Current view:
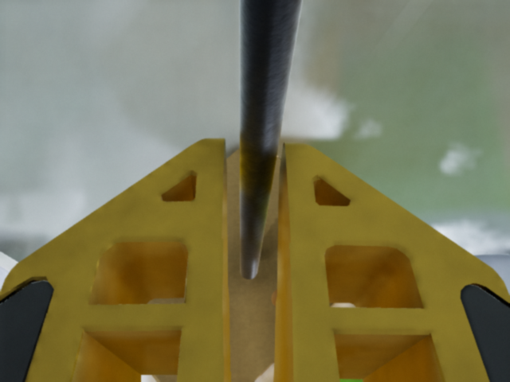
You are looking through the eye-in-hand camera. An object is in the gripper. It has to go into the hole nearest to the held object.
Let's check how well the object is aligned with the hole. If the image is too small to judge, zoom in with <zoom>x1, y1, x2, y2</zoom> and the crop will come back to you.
<zoom>200, 220, 330, 350</zoom>
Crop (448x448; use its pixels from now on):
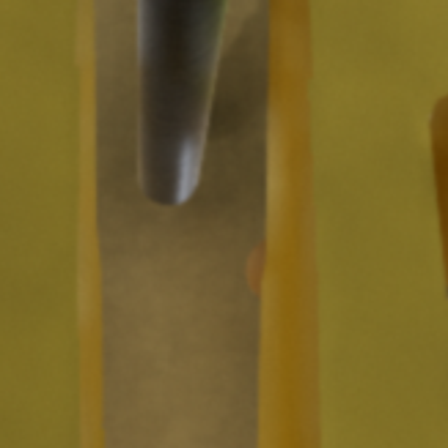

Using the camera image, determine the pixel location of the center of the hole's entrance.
[283, 270]

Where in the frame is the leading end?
[167, 180]

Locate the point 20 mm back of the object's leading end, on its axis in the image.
[174, 92]

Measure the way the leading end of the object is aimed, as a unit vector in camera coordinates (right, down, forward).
[-0.03, 0.41, 0.91]

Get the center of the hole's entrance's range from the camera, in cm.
14.7 cm

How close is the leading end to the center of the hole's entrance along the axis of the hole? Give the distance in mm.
2.3 mm

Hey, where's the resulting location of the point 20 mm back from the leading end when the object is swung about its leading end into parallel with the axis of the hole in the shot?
[127, 84]

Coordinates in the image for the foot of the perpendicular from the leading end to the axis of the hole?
[281, 261]

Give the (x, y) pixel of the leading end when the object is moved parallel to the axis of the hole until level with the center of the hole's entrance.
[171, 189]

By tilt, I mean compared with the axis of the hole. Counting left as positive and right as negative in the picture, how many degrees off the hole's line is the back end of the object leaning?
-8°

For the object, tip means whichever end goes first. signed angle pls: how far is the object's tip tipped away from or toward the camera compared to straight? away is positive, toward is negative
+4°

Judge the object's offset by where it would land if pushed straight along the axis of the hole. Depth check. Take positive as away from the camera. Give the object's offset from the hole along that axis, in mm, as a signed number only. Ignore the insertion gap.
+8.6

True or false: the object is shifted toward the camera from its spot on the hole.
False
